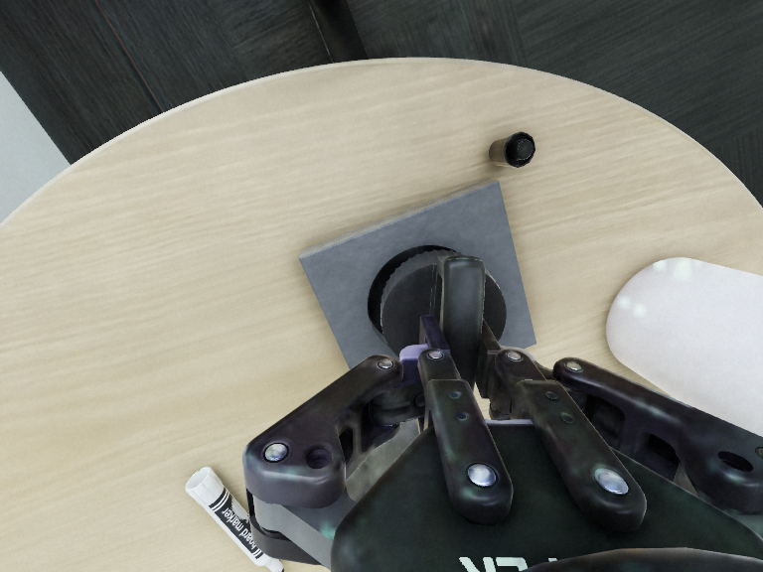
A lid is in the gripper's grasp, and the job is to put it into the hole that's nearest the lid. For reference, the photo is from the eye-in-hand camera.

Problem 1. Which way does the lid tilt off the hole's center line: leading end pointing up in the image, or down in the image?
up

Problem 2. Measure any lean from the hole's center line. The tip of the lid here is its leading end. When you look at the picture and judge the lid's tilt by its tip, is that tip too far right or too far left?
The tip is too far right.

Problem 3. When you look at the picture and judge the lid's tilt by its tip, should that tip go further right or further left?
The tip should go further left.

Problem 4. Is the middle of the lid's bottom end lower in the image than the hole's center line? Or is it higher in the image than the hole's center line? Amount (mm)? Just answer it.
higher, 1.6 mm

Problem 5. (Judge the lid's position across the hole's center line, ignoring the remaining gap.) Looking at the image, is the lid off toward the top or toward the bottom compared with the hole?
It's off toward the top of the image.

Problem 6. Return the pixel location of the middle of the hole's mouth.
(426, 303)

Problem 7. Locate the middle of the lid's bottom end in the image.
(438, 304)

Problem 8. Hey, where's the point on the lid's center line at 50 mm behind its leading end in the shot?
(452, 350)

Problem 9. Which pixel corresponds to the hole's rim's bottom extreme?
(424, 356)

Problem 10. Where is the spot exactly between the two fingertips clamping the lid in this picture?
(450, 334)

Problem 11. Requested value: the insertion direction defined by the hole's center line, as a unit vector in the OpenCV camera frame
[-0.13, -0.31, 0.94]

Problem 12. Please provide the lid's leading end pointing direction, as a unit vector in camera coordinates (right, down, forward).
[0.01, -0.38, 0.93]

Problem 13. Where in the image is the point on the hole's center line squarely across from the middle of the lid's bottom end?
(429, 307)

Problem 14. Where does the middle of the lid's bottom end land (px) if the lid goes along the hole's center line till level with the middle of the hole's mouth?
(435, 300)
